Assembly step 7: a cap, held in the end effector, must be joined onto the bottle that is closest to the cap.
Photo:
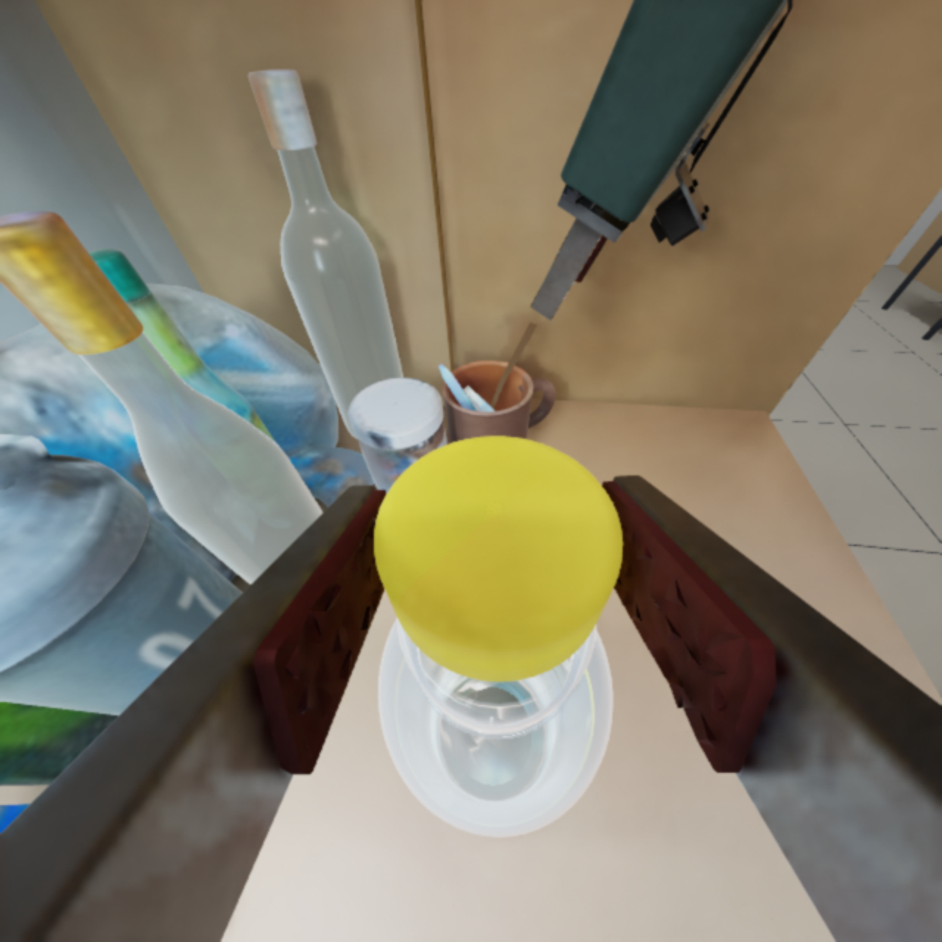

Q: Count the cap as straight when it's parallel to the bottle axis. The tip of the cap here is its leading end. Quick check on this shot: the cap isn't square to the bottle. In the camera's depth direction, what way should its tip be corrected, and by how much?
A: Away from the camera, 1.9°
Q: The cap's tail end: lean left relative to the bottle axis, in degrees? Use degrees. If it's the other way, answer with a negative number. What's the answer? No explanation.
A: 0.3
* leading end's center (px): (495, 564)
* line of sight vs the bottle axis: 20.8 degrees
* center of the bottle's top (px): (495, 603)
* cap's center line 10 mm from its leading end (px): (495, 536)
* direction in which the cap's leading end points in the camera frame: [0.04, 0.68, 0.73]
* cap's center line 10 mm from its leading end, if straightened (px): (495, 538)
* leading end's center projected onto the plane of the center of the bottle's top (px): (494, 571)
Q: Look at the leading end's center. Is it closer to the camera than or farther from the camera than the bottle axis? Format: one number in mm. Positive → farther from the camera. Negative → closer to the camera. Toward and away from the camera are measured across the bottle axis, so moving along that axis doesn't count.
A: 6.3
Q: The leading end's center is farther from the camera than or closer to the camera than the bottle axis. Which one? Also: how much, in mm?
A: 6.3 mm farther
